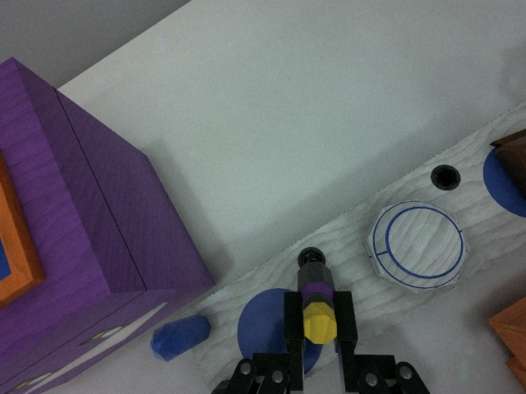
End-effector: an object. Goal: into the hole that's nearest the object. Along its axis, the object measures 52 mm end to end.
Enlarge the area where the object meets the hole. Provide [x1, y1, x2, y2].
[250, 200, 350, 300]
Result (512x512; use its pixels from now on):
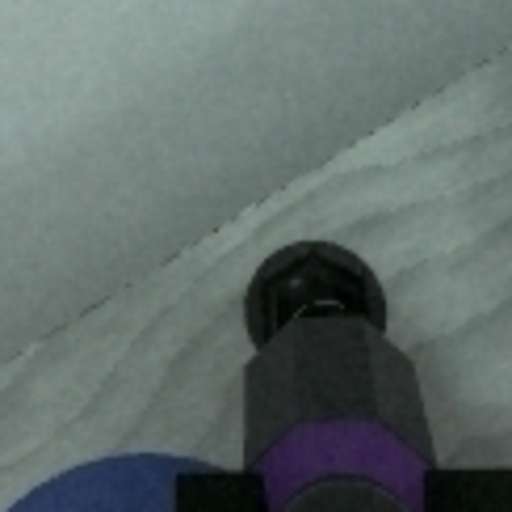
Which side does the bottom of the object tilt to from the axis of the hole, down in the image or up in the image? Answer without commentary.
Up
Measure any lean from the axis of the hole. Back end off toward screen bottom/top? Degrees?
Toward screen bottom, 25°
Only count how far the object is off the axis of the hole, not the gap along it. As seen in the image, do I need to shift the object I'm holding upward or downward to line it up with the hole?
upward
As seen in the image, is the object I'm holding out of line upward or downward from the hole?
downward
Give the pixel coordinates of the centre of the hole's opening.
(315, 311)
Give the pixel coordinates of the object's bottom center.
(322, 330)
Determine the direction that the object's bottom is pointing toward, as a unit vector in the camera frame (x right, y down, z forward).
[0.12, -0.18, 0.98]
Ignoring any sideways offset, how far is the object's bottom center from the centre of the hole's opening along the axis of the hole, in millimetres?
Hard to tell from nearly end-on: about 1 to 17 mm. A look from the side would settle it.
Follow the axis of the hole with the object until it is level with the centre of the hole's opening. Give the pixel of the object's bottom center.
(322, 333)
